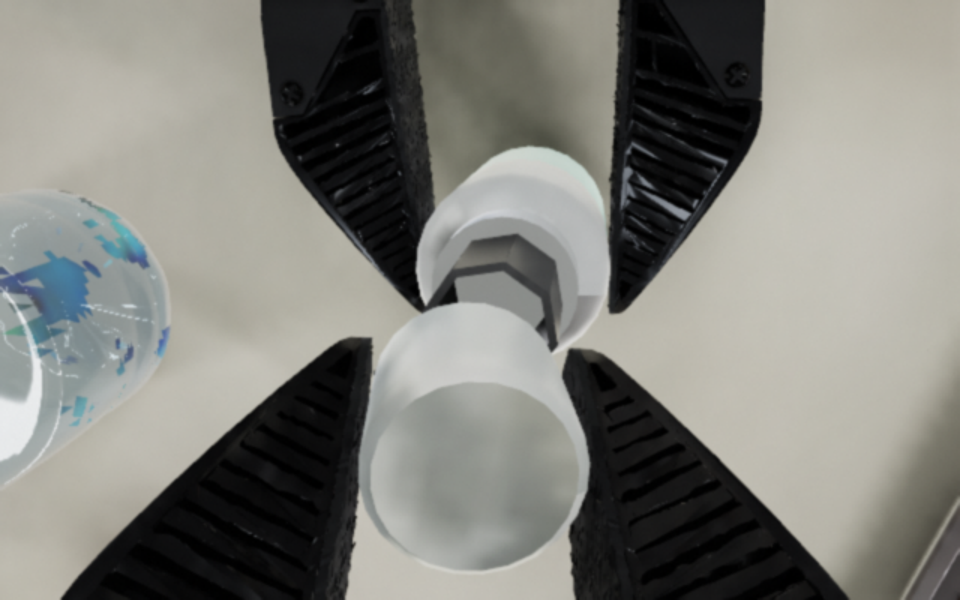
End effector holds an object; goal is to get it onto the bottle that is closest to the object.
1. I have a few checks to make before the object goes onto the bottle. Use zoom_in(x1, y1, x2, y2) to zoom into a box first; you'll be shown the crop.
zoom_in(310, 200, 630, 520)
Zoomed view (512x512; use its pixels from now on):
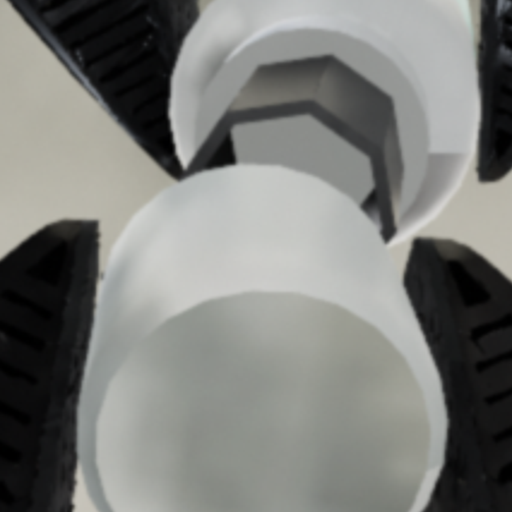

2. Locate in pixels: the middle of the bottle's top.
(286, 204)

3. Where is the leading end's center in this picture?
(250, 307)

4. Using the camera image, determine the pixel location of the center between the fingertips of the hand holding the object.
(255, 245)

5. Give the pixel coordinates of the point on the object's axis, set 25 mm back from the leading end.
(263, 437)

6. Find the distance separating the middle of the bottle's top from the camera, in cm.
13.5 cm

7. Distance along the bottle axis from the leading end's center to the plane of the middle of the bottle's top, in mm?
12 mm

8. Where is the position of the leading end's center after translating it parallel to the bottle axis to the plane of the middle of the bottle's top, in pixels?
(267, 262)

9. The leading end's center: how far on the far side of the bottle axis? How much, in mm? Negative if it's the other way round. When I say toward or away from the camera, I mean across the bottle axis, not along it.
6

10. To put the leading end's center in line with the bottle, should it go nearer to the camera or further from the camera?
nearer

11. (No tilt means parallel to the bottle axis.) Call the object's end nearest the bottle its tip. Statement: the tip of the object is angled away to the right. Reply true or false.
false

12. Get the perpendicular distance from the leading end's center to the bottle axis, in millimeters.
6 mm
